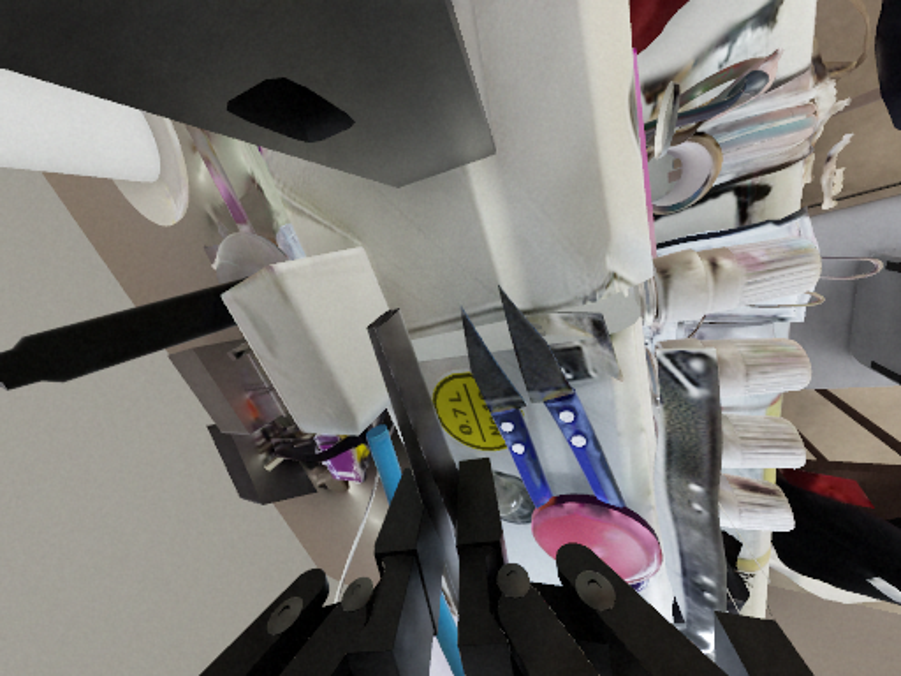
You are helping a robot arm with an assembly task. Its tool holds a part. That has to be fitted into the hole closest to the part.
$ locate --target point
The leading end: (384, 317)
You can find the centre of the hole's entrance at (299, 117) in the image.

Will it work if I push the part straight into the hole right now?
No. Tilt the part's tail end 4° toward the viewer, pivoting on its leading end. Shift the part 0.17 cm to the left and 0.18 cm toward the viewer. Then slide it straight in.
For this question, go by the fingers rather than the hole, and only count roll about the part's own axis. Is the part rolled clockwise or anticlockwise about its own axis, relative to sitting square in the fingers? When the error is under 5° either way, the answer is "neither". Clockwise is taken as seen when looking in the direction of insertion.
anticlockwise
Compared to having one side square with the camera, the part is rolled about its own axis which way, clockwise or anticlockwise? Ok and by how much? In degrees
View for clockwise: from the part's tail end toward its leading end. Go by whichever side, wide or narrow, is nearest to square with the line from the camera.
31° anticlockwise
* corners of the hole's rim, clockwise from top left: (214, 109), (280, 70), (361, 122), (311, 145)
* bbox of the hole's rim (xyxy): [214, 70, 361, 145]
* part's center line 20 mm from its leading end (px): (418, 420)
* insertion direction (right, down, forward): [-0.24, -0.91, -0.33]
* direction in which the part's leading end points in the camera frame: [-0.21, -0.89, -0.40]
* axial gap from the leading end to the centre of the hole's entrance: 2.45 cm
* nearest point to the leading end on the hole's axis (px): (373, 323)
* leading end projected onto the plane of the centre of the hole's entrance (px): (318, 123)
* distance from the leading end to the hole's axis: 0.25 cm
